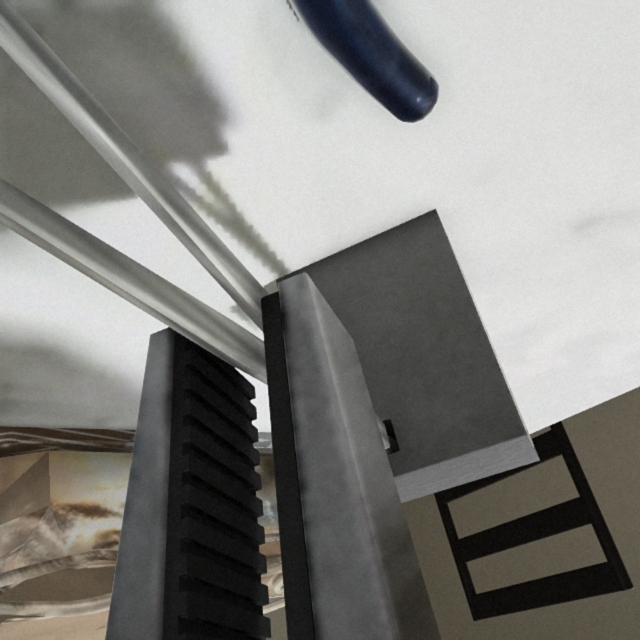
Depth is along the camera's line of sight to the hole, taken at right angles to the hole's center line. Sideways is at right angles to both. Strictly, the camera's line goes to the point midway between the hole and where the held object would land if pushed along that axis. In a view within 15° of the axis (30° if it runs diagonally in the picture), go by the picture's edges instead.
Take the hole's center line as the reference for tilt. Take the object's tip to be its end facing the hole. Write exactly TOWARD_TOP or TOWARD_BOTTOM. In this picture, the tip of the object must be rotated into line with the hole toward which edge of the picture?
TOWARD_TOP

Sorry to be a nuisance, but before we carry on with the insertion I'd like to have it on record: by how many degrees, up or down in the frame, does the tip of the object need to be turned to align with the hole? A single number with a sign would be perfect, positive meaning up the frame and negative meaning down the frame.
+3.2°

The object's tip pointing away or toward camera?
toward

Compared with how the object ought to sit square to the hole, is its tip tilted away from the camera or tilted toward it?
Toward it
